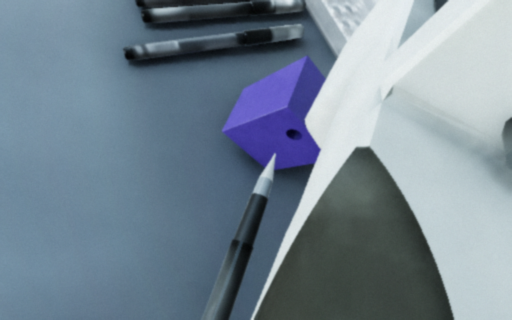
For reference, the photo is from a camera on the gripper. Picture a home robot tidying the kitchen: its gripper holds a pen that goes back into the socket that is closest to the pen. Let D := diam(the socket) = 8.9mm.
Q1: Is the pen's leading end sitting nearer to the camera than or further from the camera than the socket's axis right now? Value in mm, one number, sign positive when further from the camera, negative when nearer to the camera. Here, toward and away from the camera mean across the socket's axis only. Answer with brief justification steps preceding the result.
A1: Leading end at x=275, y=153, socket at x=294, y=134
Gap along the axis ≈ 17.2 mm
Pushed straight in, it lands at x=285, y=127
Its miss has a component of 4.1 px nearer to the camera
Scale that way ≈ 1.12 px/mm
Offset = 4.1 / 1.12 = 3.7 mm
=> -3.7

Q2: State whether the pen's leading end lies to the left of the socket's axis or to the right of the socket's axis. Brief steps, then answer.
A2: Leading end at x=275, y=153, socket at x=294, y=134
Gap along the axis ≈ 17.2 mm
Pushed straight in, it lands at x=285, y=127
Its miss has a component of 10.8 px to the left
Scale that way ≈ 1.9 px/mm
Offset = 10.8 / 1.9 = 5.7 mm
=> left

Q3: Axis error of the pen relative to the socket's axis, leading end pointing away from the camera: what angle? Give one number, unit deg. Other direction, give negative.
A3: -2

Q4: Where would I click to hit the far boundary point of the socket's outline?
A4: x=292, y=139

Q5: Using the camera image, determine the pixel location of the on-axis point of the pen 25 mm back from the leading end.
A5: x=258, y=199

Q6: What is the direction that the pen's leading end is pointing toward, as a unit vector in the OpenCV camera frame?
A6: [0.33, -0.83, 0.44]

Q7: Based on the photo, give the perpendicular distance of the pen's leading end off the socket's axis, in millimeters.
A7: 6.7

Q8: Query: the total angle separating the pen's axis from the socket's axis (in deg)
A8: 2
